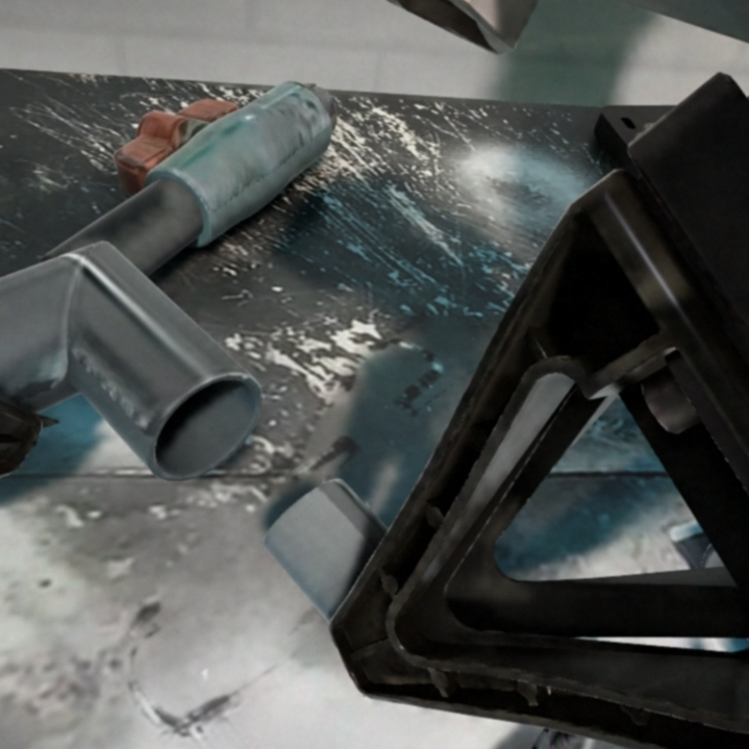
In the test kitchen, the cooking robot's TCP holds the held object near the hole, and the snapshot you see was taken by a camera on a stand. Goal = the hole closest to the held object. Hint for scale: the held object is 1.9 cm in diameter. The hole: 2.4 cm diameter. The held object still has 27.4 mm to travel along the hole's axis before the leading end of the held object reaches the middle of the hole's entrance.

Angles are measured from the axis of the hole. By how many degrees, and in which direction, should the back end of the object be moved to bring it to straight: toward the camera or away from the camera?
6°, toward the camera

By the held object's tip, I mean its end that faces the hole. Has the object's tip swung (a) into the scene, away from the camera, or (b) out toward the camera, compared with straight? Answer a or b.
b

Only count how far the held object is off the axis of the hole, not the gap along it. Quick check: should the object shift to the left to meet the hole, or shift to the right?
It should shift to the left.

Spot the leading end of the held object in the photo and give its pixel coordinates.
(302, 512)

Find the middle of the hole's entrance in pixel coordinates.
(208, 429)

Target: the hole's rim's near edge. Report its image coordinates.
(182, 403)

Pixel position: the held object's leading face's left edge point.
(263, 546)

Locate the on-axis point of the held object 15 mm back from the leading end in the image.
(356, 571)

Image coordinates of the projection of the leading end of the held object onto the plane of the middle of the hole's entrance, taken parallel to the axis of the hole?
(214, 422)

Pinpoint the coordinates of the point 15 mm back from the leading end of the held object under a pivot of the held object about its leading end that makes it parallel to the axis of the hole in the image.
(357, 567)
